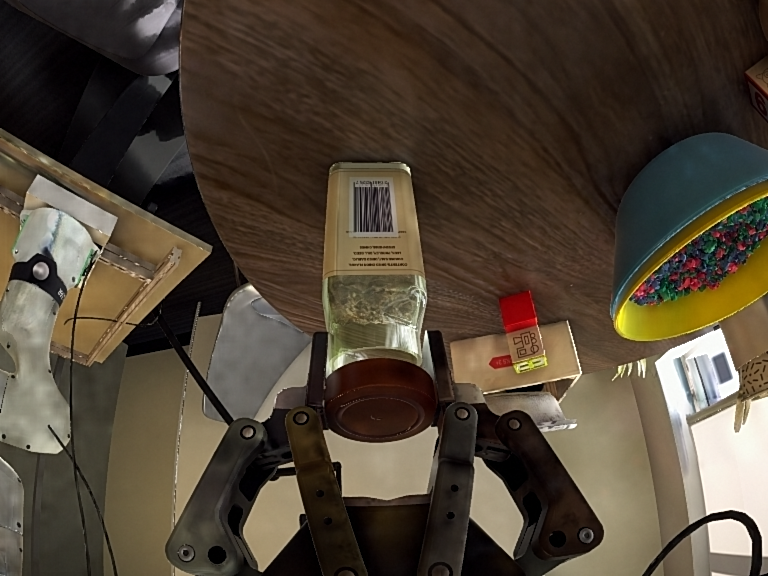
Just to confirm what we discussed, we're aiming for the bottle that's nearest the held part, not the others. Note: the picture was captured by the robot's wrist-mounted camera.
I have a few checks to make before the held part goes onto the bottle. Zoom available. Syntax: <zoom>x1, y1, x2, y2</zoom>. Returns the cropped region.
<zoom>290, 310, 460, 480</zoom>
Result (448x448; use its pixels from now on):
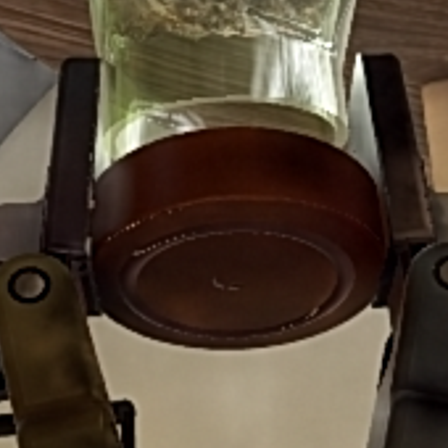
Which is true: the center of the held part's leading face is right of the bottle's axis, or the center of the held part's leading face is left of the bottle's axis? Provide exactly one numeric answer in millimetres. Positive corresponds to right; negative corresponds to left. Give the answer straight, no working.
0.6
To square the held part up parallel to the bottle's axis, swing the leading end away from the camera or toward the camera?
Toward
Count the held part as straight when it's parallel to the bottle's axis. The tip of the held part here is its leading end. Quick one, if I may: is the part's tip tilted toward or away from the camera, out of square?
Away
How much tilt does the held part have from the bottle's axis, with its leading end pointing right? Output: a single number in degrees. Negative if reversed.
0
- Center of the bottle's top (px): [226, 143]
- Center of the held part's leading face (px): [233, 217]
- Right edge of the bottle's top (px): [349, 137]
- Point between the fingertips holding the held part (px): [229, 86]
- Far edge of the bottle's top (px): [228, 181]
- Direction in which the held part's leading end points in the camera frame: [-0.05, -0.65, 0.76]
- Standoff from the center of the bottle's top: 12.1 mm
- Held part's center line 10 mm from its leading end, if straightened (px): [236, 280]
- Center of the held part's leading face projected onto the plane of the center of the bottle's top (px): [230, 143]
